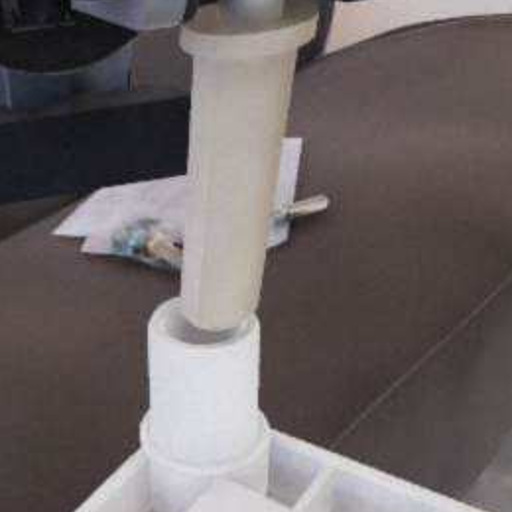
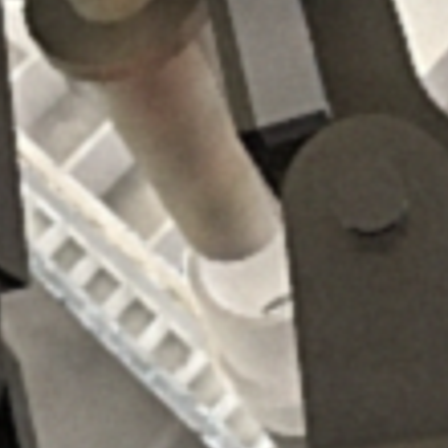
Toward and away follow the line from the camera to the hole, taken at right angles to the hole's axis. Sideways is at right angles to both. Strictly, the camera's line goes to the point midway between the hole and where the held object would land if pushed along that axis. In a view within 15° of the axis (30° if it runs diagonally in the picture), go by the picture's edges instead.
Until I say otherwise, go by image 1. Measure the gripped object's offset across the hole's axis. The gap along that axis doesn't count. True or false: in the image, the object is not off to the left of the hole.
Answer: True
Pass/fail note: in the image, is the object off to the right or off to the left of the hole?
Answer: Off to the right
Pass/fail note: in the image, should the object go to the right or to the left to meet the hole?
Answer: To the left
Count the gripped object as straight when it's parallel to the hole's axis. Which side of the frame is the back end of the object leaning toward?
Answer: Right
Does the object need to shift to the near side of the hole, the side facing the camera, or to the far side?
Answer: far
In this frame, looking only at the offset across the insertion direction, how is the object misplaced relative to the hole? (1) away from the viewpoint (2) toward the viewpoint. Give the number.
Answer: 2
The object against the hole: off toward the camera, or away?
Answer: toward the camera
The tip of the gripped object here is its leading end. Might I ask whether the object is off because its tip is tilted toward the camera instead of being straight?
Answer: No
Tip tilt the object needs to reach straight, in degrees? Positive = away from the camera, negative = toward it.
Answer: -4°
